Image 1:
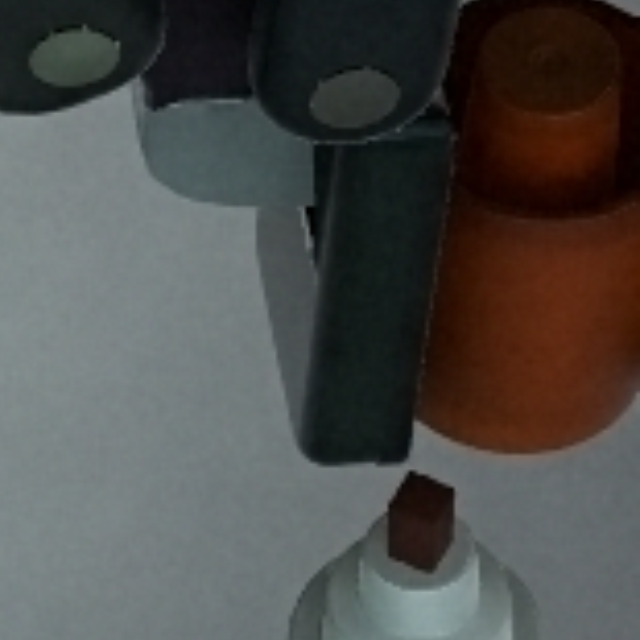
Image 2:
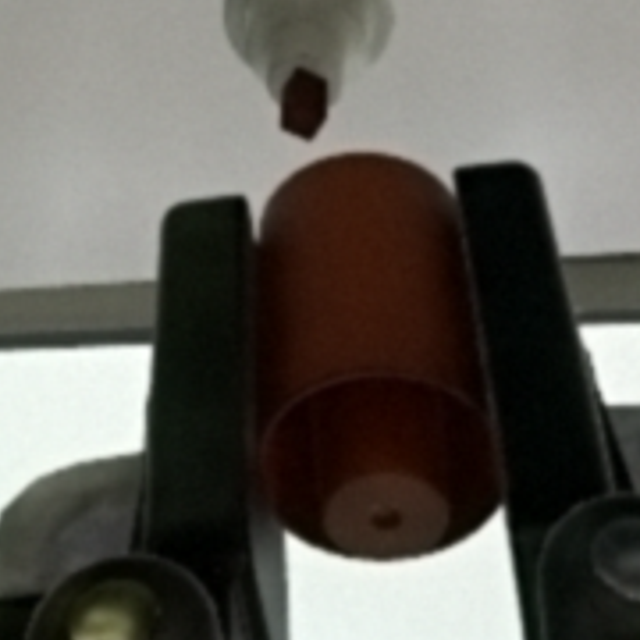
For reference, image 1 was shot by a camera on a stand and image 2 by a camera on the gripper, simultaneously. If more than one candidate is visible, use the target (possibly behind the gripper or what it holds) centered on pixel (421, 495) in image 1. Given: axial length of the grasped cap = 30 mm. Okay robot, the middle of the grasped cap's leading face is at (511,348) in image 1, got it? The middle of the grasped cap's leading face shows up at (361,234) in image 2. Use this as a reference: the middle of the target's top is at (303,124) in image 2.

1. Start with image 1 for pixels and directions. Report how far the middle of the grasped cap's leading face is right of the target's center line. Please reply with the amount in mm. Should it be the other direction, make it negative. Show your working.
Leading end at (511,348), target at (421,495)
Gap along the axis ≈ 15.9 mm
Pushed straight on, it lands at (504,486)
Its miss has a component of 82.3 px right
Scale that way ≈ 14.84 px/mm
Offset = 82.3 / 14.84 = 5.5 mm
So: 5.5
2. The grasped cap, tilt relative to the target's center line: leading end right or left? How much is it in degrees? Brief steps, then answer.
Leading end at (511,348)
30 mm back along its center line: (550,61)
If it were straight, that would be at (524,69)
The difference has a component of 25.0 px right
At about 15.88 px/mm, that's 25.0 / 15.88 = 1.6 mm
Its tail end leans asin(1.6 / 30) = 3° that way, so its leading end points left
So: 3 degrees left
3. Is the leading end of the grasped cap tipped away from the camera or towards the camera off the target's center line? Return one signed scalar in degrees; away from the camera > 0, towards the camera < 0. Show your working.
If it were straight, the grasped cap would be seen about 36° from end-on
It's seen about 38° from end-on
Its tail end leans 38 - 36 = 2° away from the camera, so its leading end points towards the camera
So: -2
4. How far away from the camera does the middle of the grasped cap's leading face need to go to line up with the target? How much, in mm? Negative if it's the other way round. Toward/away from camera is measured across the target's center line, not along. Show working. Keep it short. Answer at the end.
Image 1: leading end at (511,348), target at (421,495)
Image 2: leading end at (361,234), target at (303,124)
Let g be the gap along the axis, d the offset away from image 1's camera, and s the offset to the right in image 1
s ≈ 5.5 mm
In image 1 it looks 10.0 mm out along the axis: 0.58 g + 0.82 d - 0.01 s = 10.0
In image 2 it looks 9.0 mm out along the axis: 0.62 g - 0.79 d + 0.01 s = 9.0
Solving: g = 15.8 mm, d = 1.1 mm
So: -1.1
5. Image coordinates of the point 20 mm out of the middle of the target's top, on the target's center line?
(427,321)
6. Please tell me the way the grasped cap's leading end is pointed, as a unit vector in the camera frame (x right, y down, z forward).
[0.03, 0.60, 0.80]
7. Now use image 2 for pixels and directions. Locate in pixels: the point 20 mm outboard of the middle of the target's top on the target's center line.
(296,271)
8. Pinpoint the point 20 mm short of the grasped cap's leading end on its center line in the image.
(376,408)
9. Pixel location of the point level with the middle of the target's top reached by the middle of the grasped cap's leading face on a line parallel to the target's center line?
(361,119)
